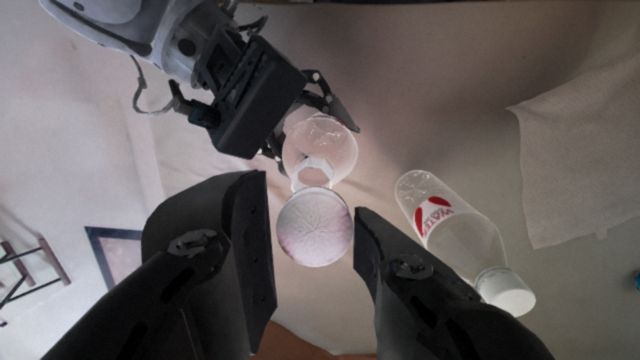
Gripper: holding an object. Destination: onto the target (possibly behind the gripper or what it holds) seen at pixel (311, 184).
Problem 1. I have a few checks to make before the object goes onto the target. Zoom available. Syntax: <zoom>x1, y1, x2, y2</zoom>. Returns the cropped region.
<zoom>220, 120, 390, 290</zoom>
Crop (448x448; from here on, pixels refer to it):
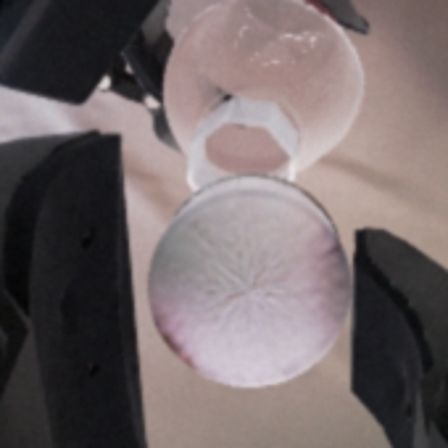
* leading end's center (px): (251, 262)
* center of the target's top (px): (241, 170)
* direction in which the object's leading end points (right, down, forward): [0.01, -0.08, 1.00]
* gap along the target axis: 33.9 mm
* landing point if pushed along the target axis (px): (265, 187)
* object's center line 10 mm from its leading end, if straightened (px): (246, 293)
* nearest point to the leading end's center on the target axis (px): (220, 241)
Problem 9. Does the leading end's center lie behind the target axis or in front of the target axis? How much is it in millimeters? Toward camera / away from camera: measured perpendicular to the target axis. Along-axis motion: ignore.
2.8 mm behind
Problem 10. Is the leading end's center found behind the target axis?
yes
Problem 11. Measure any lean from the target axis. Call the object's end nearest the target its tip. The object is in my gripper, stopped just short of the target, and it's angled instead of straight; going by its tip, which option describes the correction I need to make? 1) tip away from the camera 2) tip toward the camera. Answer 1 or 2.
2
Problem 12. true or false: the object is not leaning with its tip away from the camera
false
